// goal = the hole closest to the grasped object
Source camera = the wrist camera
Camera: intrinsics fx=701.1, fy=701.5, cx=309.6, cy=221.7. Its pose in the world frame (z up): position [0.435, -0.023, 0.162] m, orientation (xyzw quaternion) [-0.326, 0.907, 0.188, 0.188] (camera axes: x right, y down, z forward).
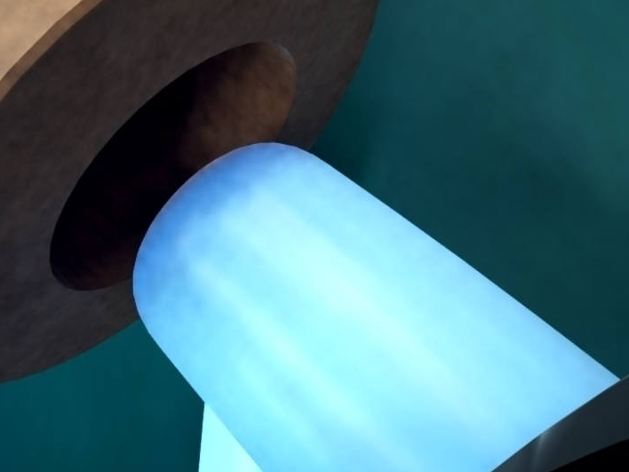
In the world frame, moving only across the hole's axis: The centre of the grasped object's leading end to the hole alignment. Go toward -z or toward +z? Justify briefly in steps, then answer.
Move toward the bottom of the picture ≈ -2.2 mm, along [0.00, 0.83, 0.55]
Move further from the camera ≈ -2.8 mm, along [0.00, 0.55, -0.83]
z: -2.2 × 0.55 + -2.8 × -0.83 = 1.1 mm
=> +z

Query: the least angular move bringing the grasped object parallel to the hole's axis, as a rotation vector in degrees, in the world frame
[0, 2, 0]

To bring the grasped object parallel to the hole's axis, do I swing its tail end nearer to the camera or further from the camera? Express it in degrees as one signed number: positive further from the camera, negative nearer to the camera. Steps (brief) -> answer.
If it were straight, the grasped object would be seen about 69° from end-on
It's seen about 71° from end-on
Its tail end leans 71 - 69 = 2° further from the camera, so its leading end points nearer to the camera
=> -2

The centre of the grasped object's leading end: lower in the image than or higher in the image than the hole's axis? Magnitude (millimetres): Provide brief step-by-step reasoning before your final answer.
Leading end at (189, 201), hole at (185, 174)
Gap along the axis ≈ 1.9 mm
Pushed straight in, it lands at (179, 192)
Its miss has a component of 16.9 px toward the bottom of the picture
Scale that way ≈ 7.64 px/mm
Offset = 16.9 / 7.64 = 2.2 mm
=> lower, 2.2 mm

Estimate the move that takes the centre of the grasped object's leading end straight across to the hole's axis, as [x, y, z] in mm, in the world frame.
[0.0, -3.4, 1.1]

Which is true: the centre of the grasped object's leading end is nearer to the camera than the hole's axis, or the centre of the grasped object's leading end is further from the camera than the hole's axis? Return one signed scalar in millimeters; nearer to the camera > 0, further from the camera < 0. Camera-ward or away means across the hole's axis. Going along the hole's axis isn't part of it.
-2.8

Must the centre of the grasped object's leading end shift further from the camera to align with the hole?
no

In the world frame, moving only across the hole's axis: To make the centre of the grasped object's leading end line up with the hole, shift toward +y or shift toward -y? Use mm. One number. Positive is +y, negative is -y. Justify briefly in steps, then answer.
Move toward the bottom of the picture ≈ -2.2 mm, along [0.00, 0.83, 0.55]
Move further from the camera ≈ -2.8 mm, along [0.00, 0.55, -0.83]
y: -2.2 × 0.83 + -2.8 × 0.55 = -3.4 mm
=> -3.4

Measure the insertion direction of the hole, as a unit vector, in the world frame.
[1.00, 0.00, 0.00]

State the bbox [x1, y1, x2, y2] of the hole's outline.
[50, 42, 296, 291]

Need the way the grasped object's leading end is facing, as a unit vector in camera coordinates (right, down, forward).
[-0.73, -0.65, 0.19]

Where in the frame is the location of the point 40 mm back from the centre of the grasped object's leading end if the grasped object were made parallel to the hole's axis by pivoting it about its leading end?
(415, 420)
